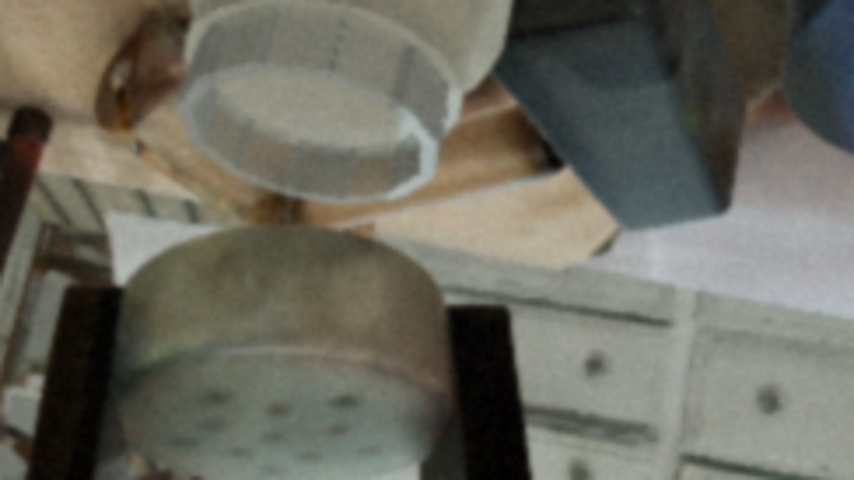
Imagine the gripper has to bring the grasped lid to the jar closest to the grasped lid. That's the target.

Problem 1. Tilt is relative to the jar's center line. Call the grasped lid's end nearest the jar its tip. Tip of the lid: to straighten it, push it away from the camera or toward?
Toward
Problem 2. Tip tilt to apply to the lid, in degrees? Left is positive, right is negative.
-10.7°
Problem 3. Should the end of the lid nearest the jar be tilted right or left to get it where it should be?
right
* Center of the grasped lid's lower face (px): (278, 318)
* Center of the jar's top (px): (305, 143)
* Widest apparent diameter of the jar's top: 265 px
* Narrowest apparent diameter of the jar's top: 128 px
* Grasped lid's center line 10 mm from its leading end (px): (277, 389)
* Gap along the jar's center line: 25 mm
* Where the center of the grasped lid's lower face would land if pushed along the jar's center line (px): (322, 145)
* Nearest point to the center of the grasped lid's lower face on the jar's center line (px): (261, 315)
